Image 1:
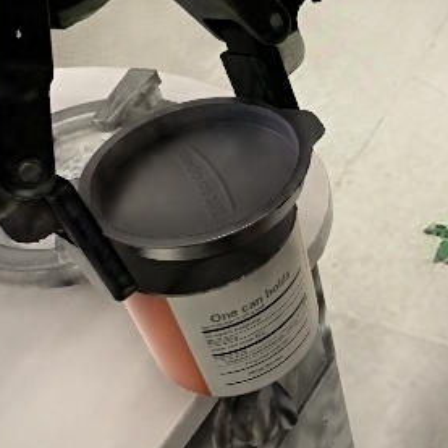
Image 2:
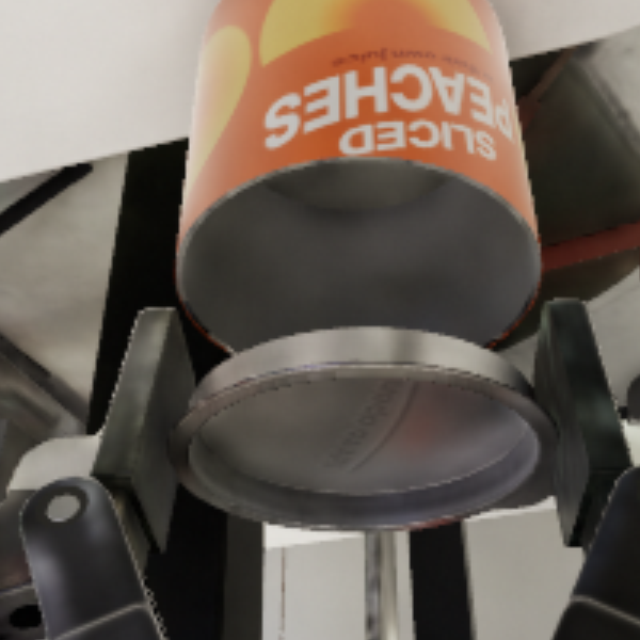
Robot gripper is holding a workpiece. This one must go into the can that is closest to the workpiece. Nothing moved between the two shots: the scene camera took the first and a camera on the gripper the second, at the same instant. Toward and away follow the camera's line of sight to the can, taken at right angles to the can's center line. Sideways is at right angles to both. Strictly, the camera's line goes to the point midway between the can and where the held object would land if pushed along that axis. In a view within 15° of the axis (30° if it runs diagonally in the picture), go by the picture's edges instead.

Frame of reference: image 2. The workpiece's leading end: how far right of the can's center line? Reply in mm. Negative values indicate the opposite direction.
0.1
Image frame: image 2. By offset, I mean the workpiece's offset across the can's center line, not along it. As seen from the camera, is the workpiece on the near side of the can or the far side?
far
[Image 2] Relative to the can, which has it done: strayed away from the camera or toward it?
away
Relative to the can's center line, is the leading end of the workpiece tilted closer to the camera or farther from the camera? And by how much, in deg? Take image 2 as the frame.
1° closer
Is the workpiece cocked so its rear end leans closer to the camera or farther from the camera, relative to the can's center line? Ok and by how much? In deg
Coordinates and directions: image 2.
1° farther
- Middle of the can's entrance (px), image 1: (199, 221)
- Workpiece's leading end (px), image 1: (202, 183)
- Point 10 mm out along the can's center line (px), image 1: (190, 198)
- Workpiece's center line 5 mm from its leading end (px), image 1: (198, 170)
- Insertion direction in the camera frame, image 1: [0.10, 0.71, 0.70]
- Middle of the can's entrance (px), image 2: (359, 289)
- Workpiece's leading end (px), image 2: (363, 424)
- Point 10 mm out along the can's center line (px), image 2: (360, 335)
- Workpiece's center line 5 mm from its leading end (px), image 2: (363, 450)
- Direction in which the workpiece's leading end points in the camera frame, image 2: [-0.02, -0.87, 0.50]
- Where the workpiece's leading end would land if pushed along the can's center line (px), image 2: (360, 324)
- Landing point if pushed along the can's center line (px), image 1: (220, 235)
